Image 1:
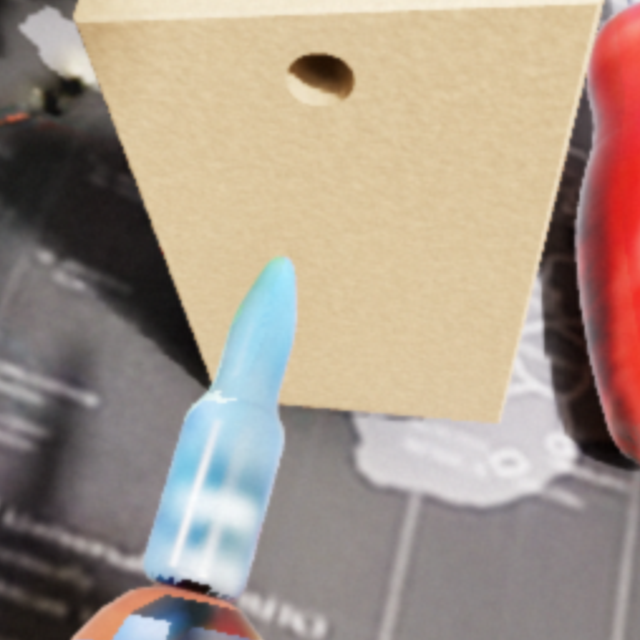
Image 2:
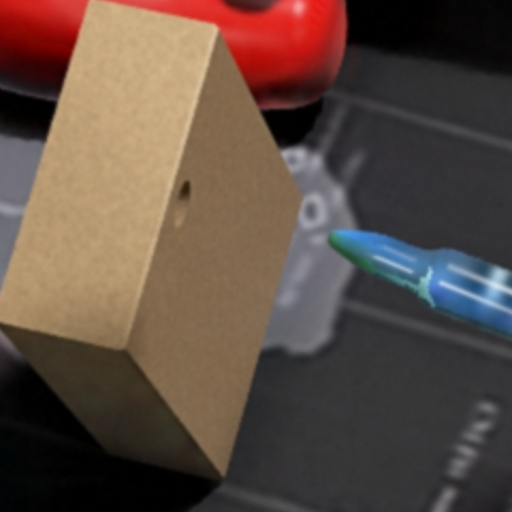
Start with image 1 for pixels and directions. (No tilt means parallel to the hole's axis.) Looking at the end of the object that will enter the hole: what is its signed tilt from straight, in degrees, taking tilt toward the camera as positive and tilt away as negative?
9.4°
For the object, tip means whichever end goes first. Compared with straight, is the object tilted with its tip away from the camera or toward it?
It's tilted with its tip toward the camera.
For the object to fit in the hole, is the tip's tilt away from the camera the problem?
No
